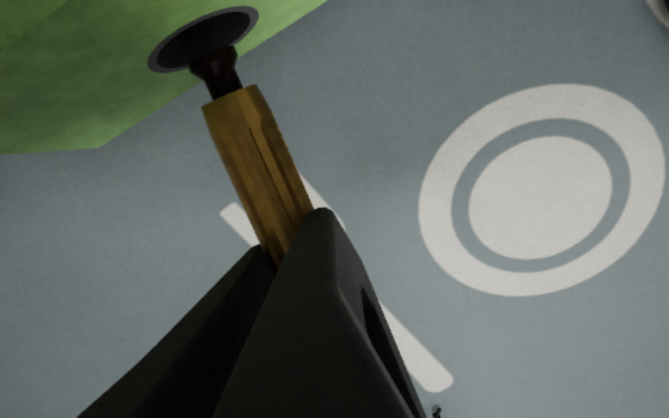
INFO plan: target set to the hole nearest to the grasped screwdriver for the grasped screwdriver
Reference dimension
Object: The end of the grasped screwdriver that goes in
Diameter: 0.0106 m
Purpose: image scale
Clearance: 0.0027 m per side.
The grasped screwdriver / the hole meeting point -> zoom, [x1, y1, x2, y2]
[30, 0, 410, 380]
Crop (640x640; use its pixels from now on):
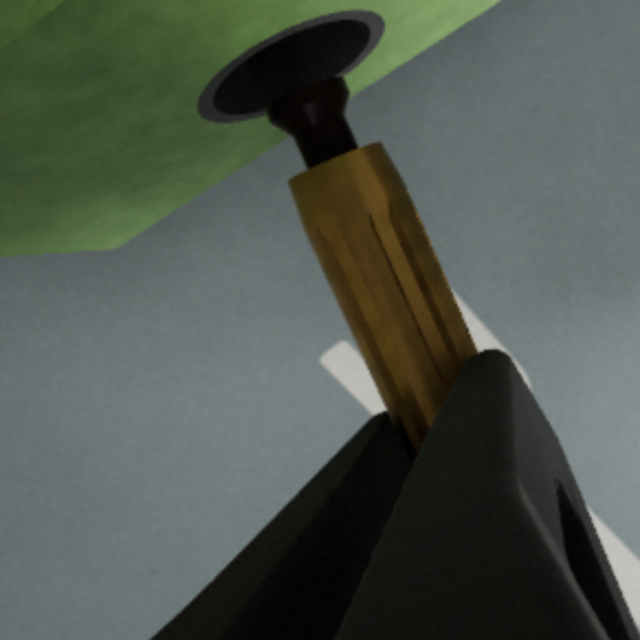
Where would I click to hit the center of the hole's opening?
(293, 69)
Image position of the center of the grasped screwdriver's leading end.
(302, 90)
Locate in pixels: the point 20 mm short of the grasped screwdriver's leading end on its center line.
(391, 287)
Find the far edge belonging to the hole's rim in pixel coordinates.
(306, 93)
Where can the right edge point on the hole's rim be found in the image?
(370, 30)
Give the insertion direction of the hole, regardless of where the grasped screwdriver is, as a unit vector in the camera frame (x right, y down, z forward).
[-0.47, -0.88, -0.03]
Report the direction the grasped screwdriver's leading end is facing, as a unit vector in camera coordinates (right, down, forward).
[-0.39, -0.90, -0.19]
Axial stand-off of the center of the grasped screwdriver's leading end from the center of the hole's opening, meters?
0.0022 m
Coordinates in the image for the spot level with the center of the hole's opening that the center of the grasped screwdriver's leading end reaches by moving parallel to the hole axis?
(291, 69)
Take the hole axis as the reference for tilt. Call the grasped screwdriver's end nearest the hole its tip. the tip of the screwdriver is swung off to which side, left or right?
right
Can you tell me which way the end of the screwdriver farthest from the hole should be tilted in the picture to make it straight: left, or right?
Right
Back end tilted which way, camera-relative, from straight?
Away from the camera.
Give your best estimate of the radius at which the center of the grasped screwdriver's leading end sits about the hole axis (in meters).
0.0003
